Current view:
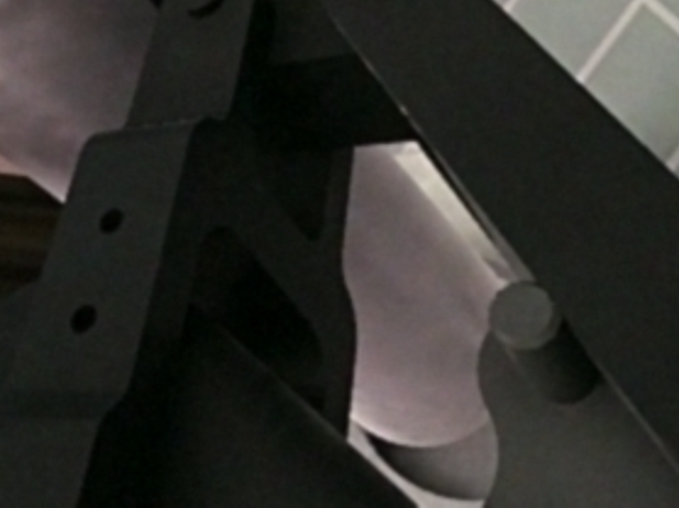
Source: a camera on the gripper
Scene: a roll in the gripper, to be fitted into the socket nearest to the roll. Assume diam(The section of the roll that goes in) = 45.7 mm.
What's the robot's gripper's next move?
Swing the roll's tail end 7° to the right, pivoting on its leading end. Shift the roll 4.2 mm to the right and 4.1 mm toward the bottom of the picture. Then guide it straight in.
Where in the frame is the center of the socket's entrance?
(454, 375)
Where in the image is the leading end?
(416, 337)
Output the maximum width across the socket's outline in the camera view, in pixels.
248
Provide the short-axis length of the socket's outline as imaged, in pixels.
219
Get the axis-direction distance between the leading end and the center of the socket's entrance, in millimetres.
16.3
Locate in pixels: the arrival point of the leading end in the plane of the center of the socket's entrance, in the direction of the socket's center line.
(431, 359)
